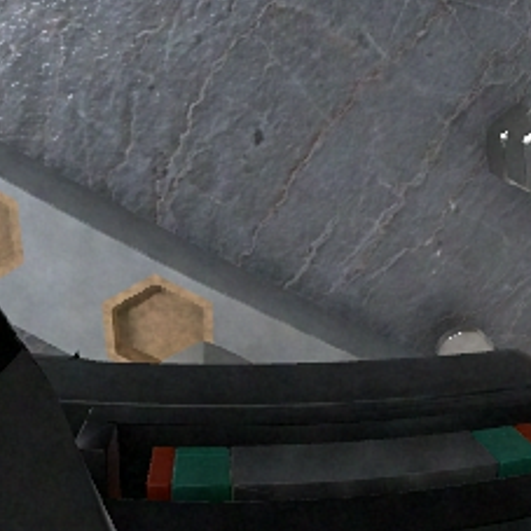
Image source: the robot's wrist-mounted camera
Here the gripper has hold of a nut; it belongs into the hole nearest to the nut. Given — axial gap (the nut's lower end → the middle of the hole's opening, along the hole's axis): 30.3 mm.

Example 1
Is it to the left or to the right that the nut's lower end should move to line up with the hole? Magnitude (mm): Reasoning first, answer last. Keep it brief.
Leading end at (205, 389), hole at (158, 331)
Gap along the axis ≈ 30.3 mm
Pushed straight in, it lands at (207, 327)
Its miss has a component of 48.2 px to the right
Scale that way ≈ 3.65 px/mm
Offset = 48.2 / 3.65 = 13.2 mm
Answer: Left, 13.2 mm
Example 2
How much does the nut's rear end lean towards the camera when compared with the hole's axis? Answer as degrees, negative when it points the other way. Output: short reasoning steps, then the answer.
Leading end at (205, 389)
10 mm back along its center line: (205, 413)
If it were straight, that would be at (205, 414)
The difference has a component of 1.2 px nearer to the camera
At about 3.64 px/mm, that's 1.2 / 3.64 = 0.3 mm
Its rear end leans asin(0.3 / 10) = 2° that way, so its leading end points further from the camera
Answer: +2
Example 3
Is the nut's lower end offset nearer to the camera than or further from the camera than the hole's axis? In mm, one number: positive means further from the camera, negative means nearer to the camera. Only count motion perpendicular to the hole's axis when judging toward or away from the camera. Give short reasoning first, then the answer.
Leading end at (205, 389), hole at (158, 331)
Gap along the axis ≈ 30.3 mm
Pushed straight in, it lands at (207, 327)
Its miss has a component of 9.3 px nearer to the camera
Scale that way ≈ 3.15 px/mm
Offset = 9.3 / 3.15 = 3.0 mm
Answer: -3.0
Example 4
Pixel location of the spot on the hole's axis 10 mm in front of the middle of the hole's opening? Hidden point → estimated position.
(155, 349)
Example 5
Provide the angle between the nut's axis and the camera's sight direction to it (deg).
32°
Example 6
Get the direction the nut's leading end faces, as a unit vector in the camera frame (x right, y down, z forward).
[-0.01, -0.18, 0.98]
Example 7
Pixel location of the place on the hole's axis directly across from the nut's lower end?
(147, 393)
